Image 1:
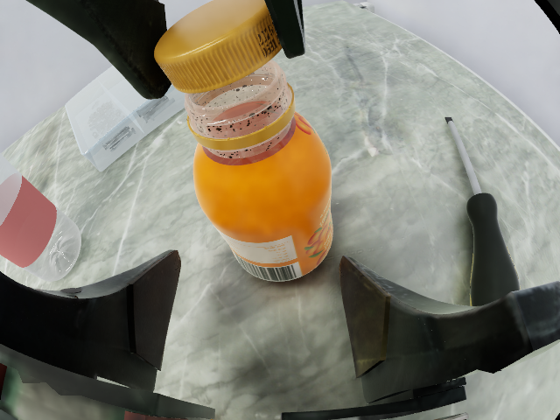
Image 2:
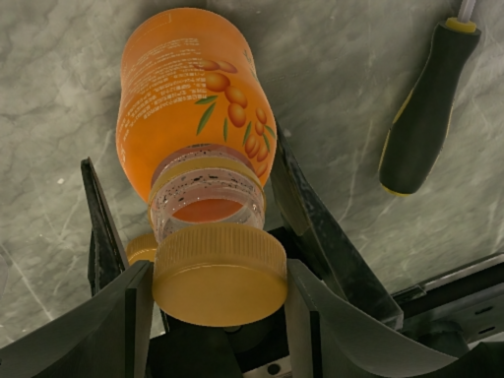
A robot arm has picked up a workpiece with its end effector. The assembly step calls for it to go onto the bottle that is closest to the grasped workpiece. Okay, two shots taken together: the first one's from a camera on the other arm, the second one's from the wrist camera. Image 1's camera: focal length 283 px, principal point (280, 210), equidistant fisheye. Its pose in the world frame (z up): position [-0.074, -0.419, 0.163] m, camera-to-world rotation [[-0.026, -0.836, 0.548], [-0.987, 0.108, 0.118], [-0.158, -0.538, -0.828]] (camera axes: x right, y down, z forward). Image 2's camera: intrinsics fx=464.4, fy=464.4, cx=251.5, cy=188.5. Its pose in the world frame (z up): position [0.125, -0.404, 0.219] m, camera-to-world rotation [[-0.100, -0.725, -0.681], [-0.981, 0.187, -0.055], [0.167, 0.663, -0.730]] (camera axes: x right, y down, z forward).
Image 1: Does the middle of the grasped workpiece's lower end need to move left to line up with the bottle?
Yes
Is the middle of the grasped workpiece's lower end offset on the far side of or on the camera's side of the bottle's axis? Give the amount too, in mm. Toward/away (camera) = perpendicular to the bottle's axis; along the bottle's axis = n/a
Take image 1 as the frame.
1 mm to the camera's side
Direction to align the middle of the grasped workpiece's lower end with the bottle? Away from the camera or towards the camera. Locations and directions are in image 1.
Away
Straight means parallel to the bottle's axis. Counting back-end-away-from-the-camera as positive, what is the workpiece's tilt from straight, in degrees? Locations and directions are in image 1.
-4 degrees
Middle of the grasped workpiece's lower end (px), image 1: (227, 50)
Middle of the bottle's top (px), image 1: (231, 78)
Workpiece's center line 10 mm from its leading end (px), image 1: (213, 25)
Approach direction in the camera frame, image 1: [0.16, 0.54, 0.83]
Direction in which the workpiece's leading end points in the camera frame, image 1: [0.30, 0.43, 0.85]
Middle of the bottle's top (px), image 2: (211, 234)
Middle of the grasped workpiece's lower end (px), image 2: (221, 261)
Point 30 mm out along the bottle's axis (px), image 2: (222, 312)
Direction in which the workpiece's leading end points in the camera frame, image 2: [-0.03, -0.75, 0.66]
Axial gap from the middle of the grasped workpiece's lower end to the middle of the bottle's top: 11 mm
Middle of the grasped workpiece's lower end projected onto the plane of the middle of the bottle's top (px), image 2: (216, 234)
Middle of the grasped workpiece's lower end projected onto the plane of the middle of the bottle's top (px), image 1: (236, 79)
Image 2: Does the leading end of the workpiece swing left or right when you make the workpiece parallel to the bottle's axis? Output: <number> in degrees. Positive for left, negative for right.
8
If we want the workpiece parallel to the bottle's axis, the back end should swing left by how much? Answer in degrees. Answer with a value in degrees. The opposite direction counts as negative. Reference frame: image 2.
-8
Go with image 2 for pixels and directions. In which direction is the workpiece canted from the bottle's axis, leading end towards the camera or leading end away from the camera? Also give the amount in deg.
6° towards
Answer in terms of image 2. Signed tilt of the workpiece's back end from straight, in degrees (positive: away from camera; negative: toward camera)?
+6°
